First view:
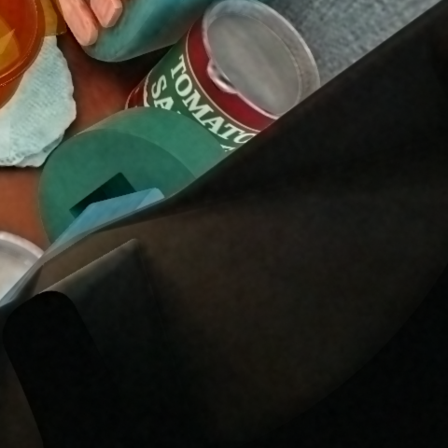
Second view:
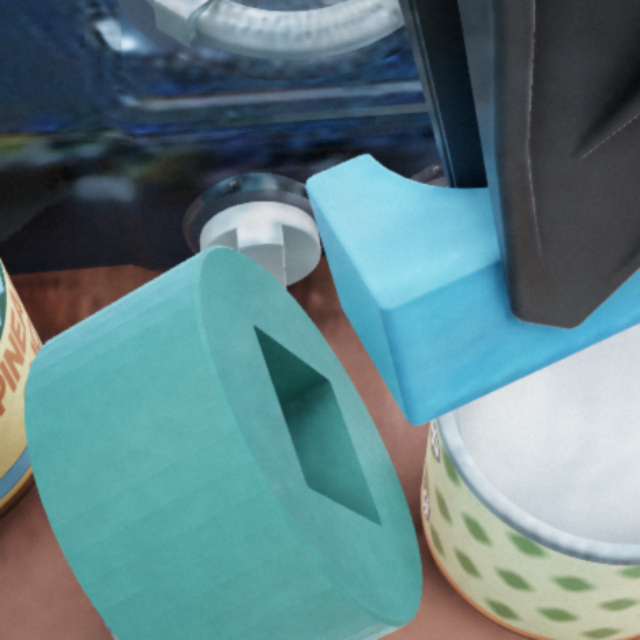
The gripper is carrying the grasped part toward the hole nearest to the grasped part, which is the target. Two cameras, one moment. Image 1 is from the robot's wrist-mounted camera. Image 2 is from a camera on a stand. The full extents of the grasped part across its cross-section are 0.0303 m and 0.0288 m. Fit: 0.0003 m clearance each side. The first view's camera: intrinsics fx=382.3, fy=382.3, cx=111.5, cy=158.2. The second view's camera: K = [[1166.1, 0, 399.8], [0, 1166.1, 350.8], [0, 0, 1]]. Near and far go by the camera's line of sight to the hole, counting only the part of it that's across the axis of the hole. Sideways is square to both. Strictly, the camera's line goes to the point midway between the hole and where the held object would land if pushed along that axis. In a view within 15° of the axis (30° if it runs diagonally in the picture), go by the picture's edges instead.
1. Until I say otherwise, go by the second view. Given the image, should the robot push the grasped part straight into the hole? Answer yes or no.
No. Swing the grasped part's back end 4.1° toward the top of the picture and 19.9° toward the viewer, pivoting on its leading end. Turn it 9.7° anticlockwise, as seen from its back end. Shift the grasped part 14.3 mm toward the bottom of the picture and 18.7 mm away from the viewer. Then slide it straight in.
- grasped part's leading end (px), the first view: (152, 235)
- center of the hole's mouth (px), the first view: (119, 226)
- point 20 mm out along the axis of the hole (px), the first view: (92, 257)
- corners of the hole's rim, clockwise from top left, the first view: (68, 209), (120, 171), (177, 244), (119, 275)
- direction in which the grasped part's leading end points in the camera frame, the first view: [0.57, -0.57, 0.60]
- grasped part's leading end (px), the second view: (356, 306)
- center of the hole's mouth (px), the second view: (319, 428)
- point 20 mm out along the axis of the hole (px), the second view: (421, 374)
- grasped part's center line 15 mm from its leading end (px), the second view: (446, 266)
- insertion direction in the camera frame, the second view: [-0.86, 0.46, 0.20]
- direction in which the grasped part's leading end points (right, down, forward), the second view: [-0.90, 0.41, -0.15]
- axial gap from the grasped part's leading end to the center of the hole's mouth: 19.9 mm
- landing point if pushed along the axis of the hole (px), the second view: (246, 367)
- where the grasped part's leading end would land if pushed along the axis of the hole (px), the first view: (174, 204)
